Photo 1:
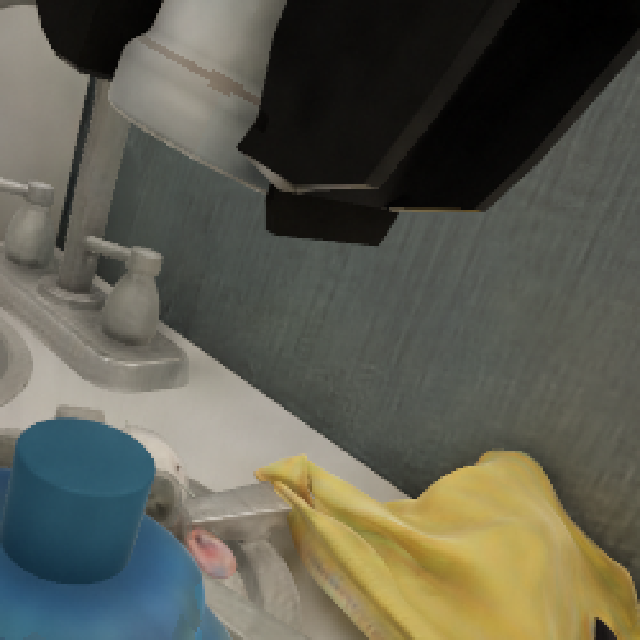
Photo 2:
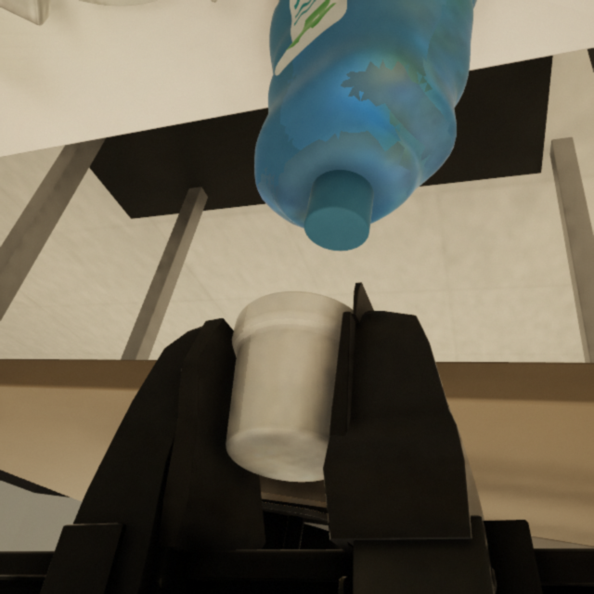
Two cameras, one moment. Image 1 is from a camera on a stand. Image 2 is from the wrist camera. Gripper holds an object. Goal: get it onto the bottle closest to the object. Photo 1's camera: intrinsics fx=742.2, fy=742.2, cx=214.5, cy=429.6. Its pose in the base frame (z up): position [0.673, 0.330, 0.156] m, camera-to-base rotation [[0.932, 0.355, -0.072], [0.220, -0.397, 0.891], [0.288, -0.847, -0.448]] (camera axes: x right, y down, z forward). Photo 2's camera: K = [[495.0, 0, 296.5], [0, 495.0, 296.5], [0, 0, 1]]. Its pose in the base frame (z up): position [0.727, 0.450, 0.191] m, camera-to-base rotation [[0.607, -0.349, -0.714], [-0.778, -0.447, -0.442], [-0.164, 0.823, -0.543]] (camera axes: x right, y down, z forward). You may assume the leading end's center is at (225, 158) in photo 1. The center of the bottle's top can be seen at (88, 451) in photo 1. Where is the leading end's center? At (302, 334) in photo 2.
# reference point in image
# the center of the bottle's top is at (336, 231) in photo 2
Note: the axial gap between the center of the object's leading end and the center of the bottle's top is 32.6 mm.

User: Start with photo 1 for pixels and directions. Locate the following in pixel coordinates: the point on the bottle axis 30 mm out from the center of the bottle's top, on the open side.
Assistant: (158, 178)
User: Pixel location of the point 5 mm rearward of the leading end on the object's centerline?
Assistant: (247, 108)
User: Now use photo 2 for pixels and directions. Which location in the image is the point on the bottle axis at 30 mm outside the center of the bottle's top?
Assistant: (317, 343)
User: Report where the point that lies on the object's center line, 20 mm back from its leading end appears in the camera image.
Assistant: (288, 434)
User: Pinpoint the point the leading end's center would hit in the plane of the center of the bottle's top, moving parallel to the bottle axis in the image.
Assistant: (325, 207)
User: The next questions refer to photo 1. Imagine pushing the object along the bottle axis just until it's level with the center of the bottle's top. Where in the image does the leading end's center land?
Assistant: (143, 439)
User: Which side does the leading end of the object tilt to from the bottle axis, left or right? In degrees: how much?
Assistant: left, 9°
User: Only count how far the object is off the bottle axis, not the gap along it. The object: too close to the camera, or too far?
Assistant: Too far
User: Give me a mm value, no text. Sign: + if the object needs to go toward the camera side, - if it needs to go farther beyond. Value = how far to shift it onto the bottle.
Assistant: 5.8
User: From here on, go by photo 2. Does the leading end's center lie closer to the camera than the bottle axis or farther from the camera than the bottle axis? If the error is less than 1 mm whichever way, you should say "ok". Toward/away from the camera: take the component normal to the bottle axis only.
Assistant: closer
